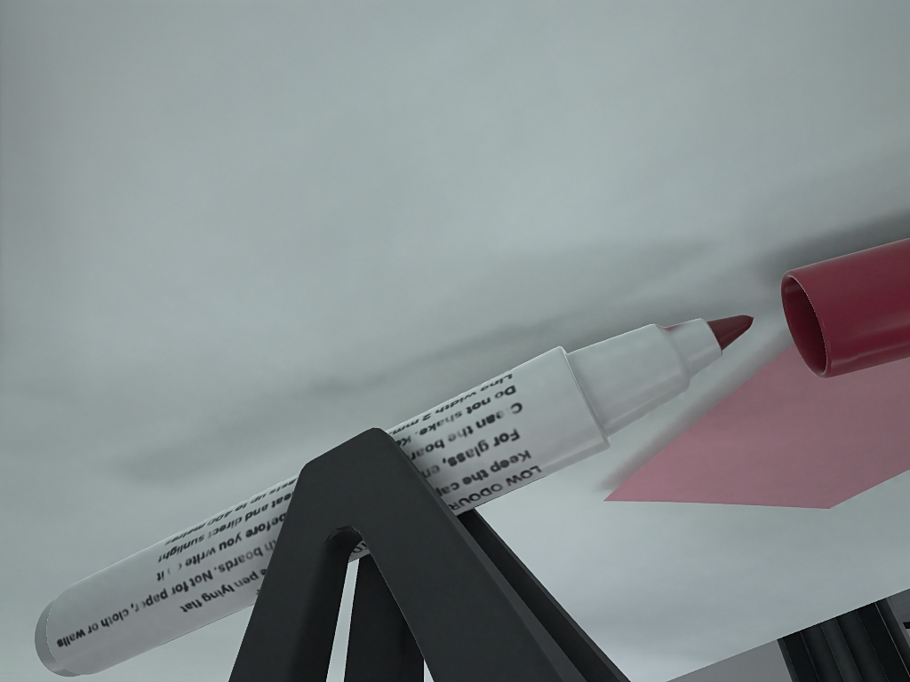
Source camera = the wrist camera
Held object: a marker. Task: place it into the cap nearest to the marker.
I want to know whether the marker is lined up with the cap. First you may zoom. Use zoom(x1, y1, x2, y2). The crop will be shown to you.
zoom(530, 150, 860, 480)
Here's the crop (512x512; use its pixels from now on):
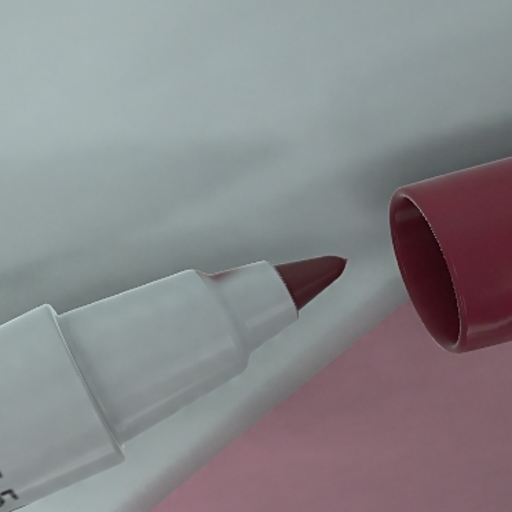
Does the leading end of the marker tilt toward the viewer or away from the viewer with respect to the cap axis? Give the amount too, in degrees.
away, 2°
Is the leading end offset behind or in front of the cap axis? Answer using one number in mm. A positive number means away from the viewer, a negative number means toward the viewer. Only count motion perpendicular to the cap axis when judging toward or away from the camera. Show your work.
Leading end at [347, 259], cap at [422, 271]
Gap along the axis ≈ 6.1 mm
Pushed straight in, it lands at [422, 238]
Its miss has a component of 10.5 px toward the viewer
Scale that way ≈ 3.34 px/mm
Offset = 10.5 / 3.34 = 3.1 mm
Answer: -3.1
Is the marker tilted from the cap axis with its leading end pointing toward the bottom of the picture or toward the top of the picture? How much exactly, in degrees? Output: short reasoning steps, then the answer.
Leading end at [347, 259]
30 mm back along its center line: [40, 402]
If it were straight, that would be at [21, 348]
The difference has a component of 56.5 px toward the bottom of the picture
At about 10.44 px/mm, that's 56.5 / 10.44 = 5.4 mm
Its tail end leans asin(5.4 / 30) = 10° that way, so its leading end points toward the top of the picture
Answer: up, 10°
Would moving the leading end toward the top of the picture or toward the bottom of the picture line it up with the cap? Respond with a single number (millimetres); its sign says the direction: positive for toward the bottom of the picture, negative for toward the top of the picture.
+2.8
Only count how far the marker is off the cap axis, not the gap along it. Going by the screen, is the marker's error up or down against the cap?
The error is up on the screen.
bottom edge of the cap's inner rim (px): [448, 345]
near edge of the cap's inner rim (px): [446, 266]
